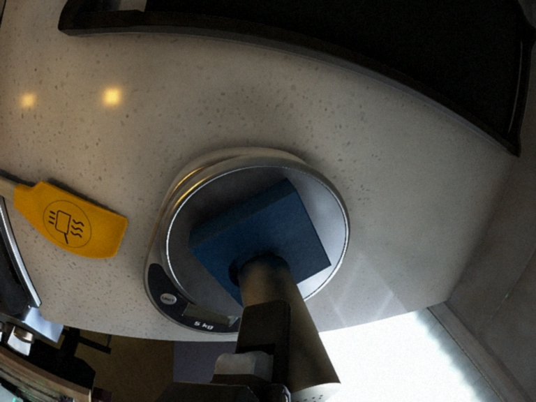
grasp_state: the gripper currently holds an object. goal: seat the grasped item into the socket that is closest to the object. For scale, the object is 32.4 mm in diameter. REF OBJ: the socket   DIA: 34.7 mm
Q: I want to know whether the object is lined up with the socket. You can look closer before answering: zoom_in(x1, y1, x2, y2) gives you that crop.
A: zoom_in(180, 142, 440, 402)
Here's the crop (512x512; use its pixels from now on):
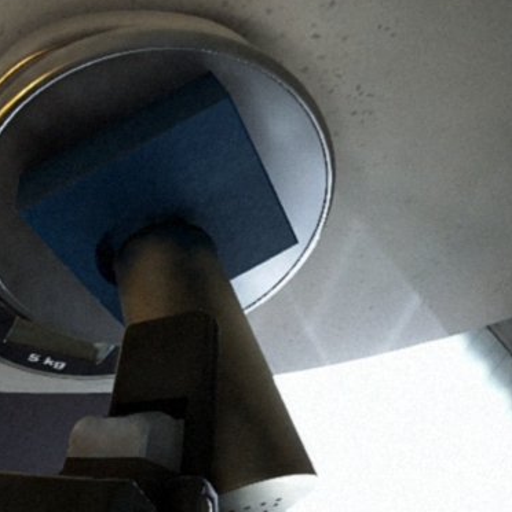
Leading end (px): x=165, y=261
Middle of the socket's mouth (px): x=147, y=254
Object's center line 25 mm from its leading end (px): x=183, y=320
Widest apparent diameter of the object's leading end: 104 px
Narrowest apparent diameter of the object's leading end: 75 px
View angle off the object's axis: 43°
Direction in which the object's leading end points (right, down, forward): [-0.21, -0.41, 0.89]

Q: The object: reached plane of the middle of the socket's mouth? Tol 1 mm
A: No
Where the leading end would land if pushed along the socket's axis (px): x=160, y=244
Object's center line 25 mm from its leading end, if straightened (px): x=183, y=320
